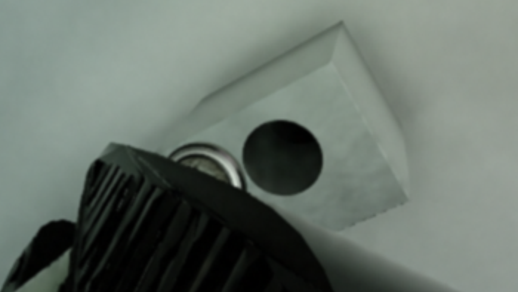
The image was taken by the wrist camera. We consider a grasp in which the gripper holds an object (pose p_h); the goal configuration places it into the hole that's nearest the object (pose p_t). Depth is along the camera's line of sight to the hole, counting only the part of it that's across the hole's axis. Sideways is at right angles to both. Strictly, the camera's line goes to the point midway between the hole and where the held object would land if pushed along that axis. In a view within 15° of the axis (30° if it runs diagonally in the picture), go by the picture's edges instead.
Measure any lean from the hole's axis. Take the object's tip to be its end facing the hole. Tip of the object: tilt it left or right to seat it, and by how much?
Left by 6°
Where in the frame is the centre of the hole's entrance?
(281, 158)
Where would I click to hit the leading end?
(204, 184)
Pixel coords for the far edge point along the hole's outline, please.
(265, 191)
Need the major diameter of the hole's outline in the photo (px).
82 px
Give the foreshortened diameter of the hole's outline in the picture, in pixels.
74 px
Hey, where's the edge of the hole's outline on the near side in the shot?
(299, 124)
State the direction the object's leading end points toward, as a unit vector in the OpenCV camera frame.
[0.32, -0.20, 0.93]
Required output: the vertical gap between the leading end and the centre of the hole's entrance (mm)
20.7 mm
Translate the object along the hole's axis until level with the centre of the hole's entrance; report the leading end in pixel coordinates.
(230, 142)
